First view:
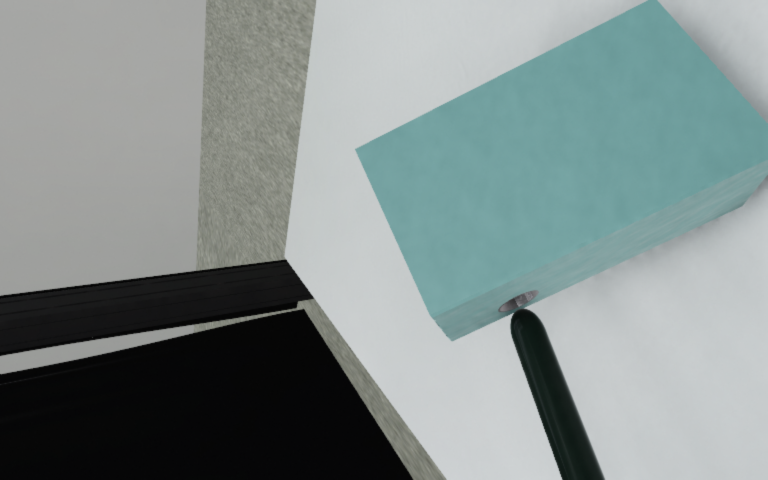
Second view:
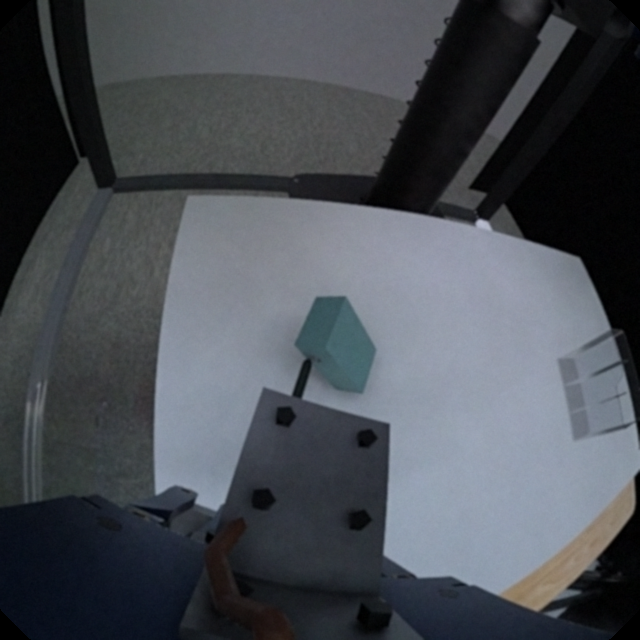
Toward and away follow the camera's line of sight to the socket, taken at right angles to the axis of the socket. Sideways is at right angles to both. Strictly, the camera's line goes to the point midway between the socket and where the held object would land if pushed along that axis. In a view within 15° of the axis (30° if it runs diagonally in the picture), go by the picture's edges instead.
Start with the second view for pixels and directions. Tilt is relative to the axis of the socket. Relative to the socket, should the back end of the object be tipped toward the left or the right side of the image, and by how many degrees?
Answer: Toward the left side, 4.2 degrees
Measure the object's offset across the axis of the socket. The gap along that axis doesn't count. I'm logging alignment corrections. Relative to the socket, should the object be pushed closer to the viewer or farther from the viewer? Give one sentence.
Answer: It should be pushed closer to the viewer.
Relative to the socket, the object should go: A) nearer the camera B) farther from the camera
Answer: A
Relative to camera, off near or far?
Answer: Far
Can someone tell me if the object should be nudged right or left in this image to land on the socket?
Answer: It should be nudged right.
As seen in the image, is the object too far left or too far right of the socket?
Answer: Too far left
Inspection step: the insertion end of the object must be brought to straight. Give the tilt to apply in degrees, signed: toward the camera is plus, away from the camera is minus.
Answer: 13.0°
